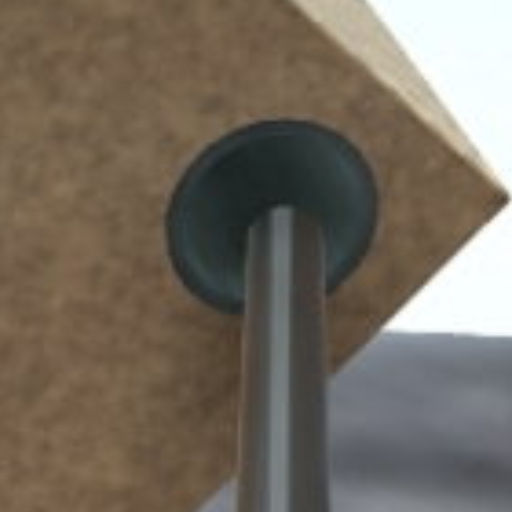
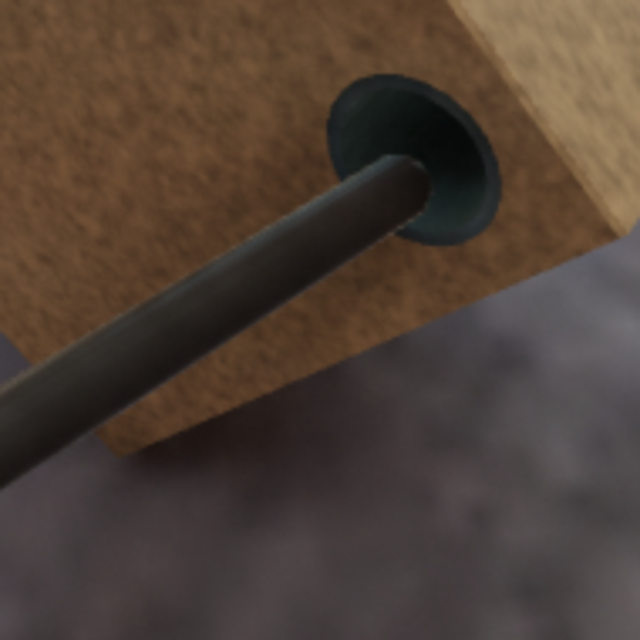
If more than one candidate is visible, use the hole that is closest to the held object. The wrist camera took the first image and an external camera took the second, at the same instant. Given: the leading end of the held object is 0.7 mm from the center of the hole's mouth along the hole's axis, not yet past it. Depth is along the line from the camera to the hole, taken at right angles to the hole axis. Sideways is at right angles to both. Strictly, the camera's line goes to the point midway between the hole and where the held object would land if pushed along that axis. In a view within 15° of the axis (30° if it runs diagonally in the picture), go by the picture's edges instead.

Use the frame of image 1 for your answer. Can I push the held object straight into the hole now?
Not yet. Swing the held object's rear end 13° right and 7° farther from the camera, pivoting on its leading end. Then guide it straight in.
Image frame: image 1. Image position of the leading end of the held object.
(285, 232)
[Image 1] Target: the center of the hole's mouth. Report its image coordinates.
(272, 220)
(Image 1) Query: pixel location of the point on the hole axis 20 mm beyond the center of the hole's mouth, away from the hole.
(381, 409)
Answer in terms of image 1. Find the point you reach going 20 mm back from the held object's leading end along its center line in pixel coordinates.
(283, 426)
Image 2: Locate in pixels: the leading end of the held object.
(413, 178)
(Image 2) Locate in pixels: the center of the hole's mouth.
(411, 163)
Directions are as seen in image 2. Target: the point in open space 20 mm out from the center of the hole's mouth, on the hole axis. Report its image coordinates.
(223, 374)
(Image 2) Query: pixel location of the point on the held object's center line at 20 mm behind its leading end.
(146, 347)
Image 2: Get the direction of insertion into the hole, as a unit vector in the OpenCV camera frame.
[0.47, -0.64, 0.61]
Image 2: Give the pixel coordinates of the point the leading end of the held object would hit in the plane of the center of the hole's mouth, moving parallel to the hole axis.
(419, 172)
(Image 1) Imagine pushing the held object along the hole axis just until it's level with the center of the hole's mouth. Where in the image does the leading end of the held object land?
(282, 226)
